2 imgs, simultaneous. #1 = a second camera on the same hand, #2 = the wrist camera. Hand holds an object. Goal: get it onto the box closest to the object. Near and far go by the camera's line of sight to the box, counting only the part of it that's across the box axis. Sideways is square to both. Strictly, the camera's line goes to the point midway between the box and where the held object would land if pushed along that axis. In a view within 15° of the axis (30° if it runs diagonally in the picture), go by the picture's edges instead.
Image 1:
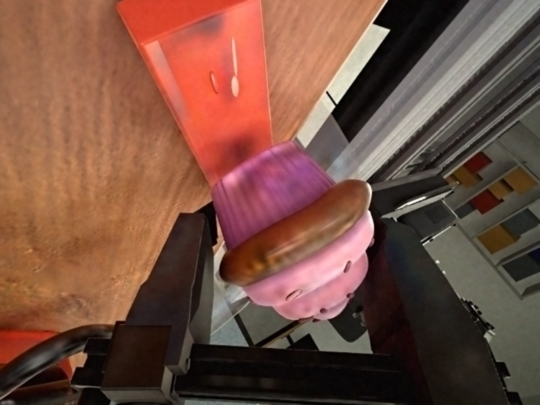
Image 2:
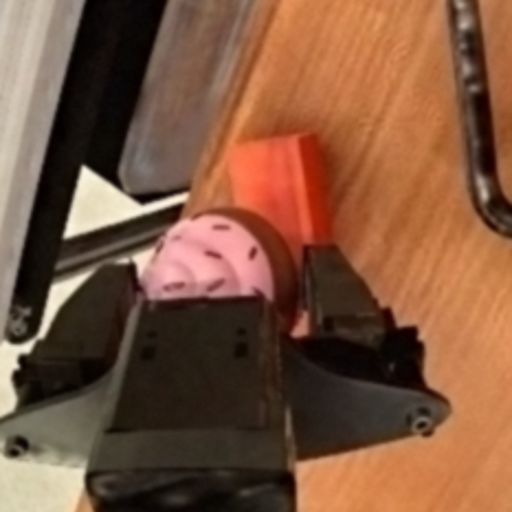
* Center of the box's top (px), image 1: (236, 145)
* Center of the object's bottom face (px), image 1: (250, 165)
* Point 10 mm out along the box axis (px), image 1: (250, 167)
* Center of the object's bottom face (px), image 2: (267, 296)
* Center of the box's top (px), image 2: (282, 279)
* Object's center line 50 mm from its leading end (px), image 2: (162, 283)
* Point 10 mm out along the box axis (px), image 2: (267, 288)
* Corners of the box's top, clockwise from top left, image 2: (223, 146), (297, 136), (338, 407), (266, 402)
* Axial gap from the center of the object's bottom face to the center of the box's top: 11 mm
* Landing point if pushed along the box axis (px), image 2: (283, 286)
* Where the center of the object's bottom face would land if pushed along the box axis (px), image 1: (235, 141)

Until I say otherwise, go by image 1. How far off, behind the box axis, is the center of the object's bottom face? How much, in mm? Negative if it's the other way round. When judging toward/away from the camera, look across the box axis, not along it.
-2

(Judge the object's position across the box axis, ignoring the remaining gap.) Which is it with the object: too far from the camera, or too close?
Too close to the camera, 2 mm.

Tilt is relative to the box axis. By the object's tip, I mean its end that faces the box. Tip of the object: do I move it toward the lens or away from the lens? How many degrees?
Away from the lens, 21°

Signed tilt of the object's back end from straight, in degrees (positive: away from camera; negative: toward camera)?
+21°
